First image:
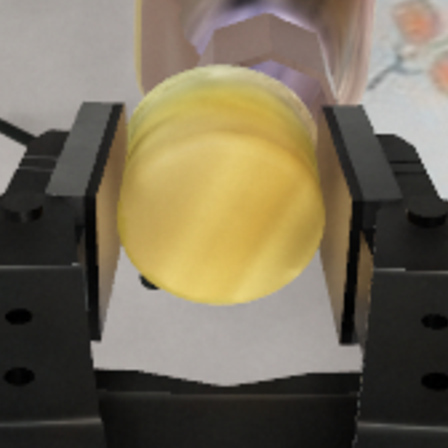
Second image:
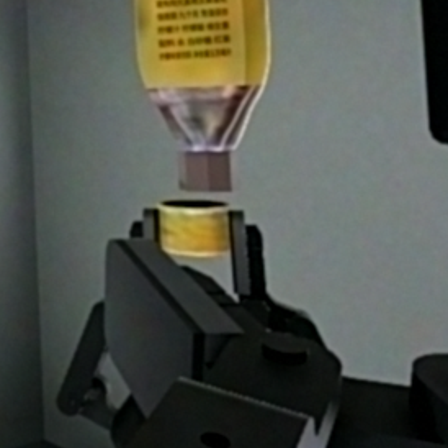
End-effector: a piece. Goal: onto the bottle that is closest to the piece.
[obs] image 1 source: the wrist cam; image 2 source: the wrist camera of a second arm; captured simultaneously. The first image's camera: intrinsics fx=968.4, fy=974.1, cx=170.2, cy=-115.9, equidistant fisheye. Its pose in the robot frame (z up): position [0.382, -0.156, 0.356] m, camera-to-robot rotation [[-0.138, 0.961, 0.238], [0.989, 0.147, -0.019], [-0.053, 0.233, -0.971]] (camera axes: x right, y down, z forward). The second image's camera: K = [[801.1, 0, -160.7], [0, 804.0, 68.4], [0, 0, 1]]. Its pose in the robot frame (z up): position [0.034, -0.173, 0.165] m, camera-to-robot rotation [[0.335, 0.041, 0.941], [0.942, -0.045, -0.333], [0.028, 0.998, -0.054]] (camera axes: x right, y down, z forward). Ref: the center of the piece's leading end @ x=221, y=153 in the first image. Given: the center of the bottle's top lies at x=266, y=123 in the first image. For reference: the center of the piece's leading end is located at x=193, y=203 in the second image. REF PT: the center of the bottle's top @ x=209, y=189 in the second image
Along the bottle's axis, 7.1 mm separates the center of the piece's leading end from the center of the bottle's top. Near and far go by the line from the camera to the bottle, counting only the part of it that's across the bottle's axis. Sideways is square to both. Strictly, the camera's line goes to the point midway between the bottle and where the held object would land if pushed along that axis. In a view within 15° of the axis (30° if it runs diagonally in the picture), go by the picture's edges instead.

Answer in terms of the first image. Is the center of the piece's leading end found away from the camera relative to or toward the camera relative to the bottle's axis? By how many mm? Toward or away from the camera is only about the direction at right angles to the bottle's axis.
Away, 2 mm
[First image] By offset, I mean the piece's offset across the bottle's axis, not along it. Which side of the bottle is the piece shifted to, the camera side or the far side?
The far side, 2 mm.
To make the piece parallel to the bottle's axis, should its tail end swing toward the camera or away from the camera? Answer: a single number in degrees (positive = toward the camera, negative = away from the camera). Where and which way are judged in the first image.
1
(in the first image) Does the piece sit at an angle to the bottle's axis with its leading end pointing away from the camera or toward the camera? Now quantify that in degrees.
Toward, 1°
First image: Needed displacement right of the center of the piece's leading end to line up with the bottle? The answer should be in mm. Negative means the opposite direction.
8
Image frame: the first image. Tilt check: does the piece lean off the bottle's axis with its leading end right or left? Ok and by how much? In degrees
0°
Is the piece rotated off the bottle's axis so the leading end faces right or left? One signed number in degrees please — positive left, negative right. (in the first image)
0
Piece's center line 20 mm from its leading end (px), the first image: x=221, y=221
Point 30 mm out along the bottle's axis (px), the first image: x=273, y=218
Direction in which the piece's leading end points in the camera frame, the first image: [0.04, -0.25, 0.97]
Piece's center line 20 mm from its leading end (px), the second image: x=195, y=245
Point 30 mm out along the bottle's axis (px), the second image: x=212, y=253
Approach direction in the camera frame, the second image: [-0.03, -1.00, 0.05]
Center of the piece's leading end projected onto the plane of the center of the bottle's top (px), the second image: x=192, y=189
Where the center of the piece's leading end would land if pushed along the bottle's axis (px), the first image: x=221, y=133
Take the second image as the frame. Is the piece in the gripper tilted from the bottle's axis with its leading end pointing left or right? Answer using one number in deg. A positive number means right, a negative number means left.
-1
